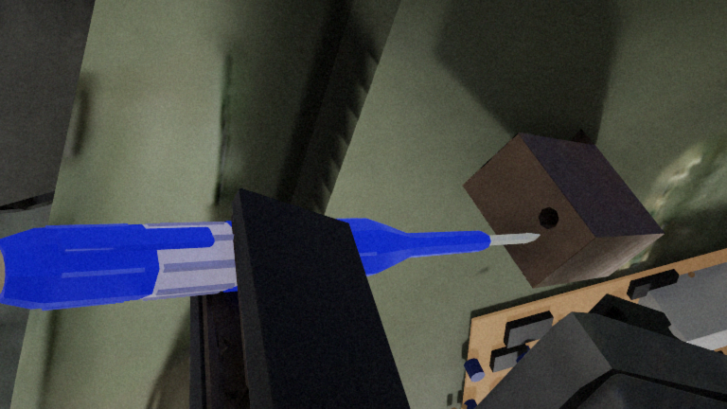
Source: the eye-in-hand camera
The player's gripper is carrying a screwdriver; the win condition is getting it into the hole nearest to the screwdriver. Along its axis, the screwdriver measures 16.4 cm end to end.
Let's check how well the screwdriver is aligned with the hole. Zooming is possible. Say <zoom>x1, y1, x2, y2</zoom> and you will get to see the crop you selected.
<zoom>490, 190, 600, 300</zoom>
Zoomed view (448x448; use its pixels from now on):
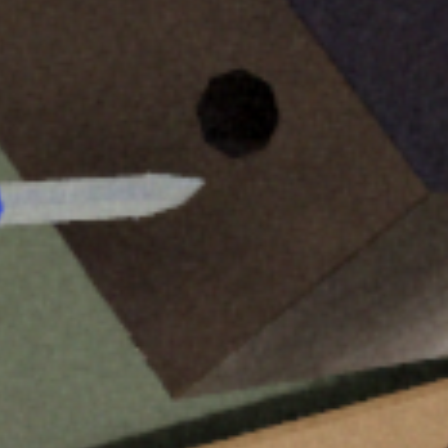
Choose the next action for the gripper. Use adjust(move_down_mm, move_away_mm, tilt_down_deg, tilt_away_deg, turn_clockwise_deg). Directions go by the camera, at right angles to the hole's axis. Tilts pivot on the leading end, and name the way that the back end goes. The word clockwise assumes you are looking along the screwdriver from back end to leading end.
adjust(-5.8, -3.1, 0, -7, 0)
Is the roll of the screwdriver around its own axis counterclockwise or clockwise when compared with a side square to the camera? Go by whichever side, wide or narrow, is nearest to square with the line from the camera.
Counterclockwise
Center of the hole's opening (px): [237, 113]
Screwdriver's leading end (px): [194, 192]
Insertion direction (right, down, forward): [0.63, 0.01, 0.78]
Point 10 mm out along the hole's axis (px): [176, 114]
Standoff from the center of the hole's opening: 1.5 mm
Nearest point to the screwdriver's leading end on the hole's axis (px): [228, 113]
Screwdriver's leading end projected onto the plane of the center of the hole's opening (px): [203, 192]
